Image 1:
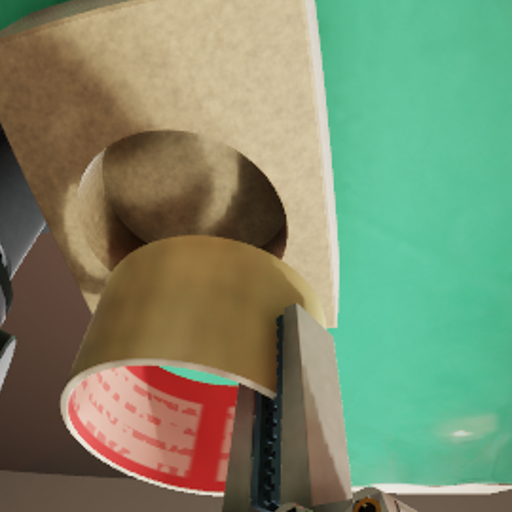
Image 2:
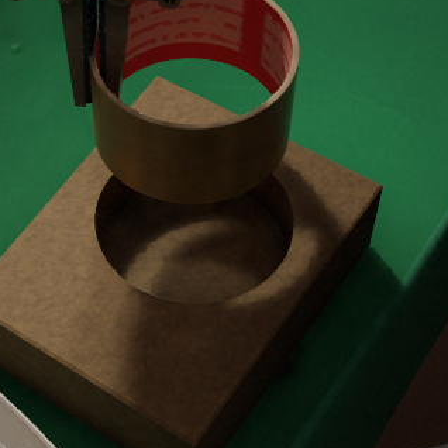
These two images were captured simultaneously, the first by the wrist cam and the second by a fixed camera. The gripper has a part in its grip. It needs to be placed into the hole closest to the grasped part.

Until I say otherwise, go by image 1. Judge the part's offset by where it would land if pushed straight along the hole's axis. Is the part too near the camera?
No
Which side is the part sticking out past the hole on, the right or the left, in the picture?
right
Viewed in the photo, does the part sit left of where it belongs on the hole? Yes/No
No
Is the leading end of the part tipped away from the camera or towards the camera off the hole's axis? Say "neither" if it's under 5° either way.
neither
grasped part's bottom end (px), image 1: (212, 323)
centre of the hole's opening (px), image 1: (178, 227)
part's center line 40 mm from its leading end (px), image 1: (191, 417)
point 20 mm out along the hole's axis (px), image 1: (165, 260)
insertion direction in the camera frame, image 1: [0.12, -0.77, 0.62]
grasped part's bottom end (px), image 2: (190, 126)
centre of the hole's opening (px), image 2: (192, 219)
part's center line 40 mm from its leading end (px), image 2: (192, 63)
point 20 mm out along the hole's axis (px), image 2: (193, 192)
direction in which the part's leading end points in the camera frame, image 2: [0.13, 0.60, 0.79]
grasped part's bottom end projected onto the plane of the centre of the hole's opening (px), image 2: (189, 170)
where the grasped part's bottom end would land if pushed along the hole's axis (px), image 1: (227, 266)
